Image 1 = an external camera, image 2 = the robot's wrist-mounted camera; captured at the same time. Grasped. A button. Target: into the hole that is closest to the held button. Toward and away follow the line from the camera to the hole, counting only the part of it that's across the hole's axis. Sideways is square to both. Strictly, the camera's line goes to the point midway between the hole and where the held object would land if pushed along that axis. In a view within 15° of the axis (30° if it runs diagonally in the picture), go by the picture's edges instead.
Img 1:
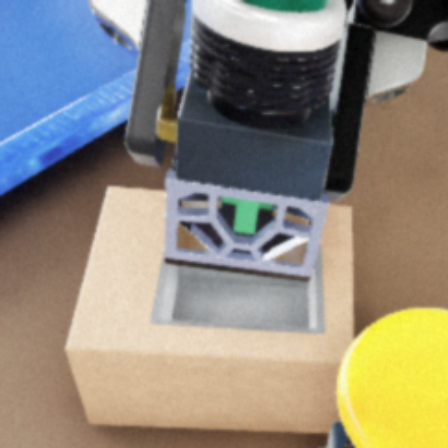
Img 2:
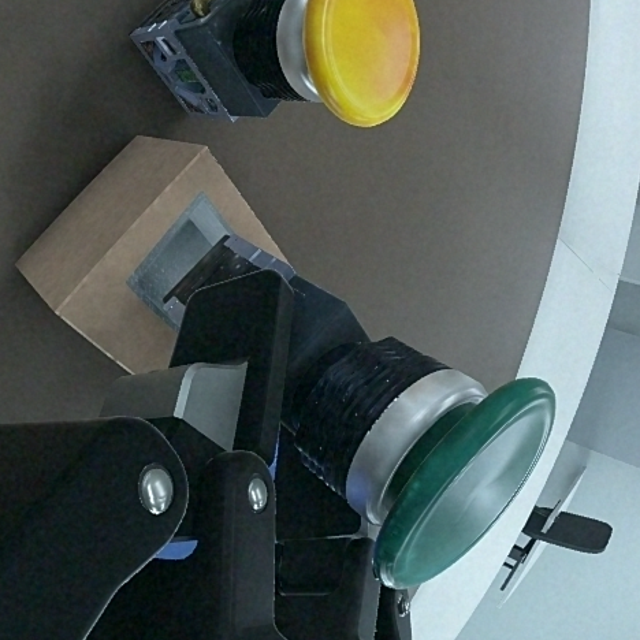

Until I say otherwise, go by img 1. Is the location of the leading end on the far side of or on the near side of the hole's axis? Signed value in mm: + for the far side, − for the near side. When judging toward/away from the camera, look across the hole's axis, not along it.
2.4
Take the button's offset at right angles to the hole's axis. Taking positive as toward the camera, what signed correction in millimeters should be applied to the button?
+2.4 mm
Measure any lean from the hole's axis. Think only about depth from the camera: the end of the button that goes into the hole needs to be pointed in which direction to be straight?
Away from the camera
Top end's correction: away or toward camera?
toward
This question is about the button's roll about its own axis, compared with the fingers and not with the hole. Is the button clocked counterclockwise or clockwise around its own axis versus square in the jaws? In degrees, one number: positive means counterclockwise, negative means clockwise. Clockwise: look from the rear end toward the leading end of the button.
0
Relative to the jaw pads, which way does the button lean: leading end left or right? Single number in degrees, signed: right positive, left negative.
1
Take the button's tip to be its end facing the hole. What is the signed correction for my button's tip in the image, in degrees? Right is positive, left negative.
5°
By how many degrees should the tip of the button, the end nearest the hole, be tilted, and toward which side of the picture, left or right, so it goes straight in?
5° to the right
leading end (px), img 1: [241, 245]
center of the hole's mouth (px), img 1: [243, 281]
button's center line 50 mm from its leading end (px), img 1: [266, 64]
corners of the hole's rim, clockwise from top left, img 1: [174, 237], [317, 248], [316, 329], [159, 319]
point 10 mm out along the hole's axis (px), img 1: [243, 257]
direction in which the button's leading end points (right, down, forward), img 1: [-0.22, 0.70, 0.67]
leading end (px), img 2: [231, 308]
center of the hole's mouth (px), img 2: [208, 285]
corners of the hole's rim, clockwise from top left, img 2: [202, 200], [271, 288], [214, 360], [131, 281]
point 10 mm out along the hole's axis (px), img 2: [231, 297]
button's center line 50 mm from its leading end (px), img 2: [364, 415]
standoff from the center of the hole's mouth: 12.0 mm
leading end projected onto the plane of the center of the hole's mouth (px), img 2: [204, 293]
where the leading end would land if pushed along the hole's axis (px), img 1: [241, 274]
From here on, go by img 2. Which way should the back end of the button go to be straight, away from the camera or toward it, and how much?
Away from the camera, 6 degrees.
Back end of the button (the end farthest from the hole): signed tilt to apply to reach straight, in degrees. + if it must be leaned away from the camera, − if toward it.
6°
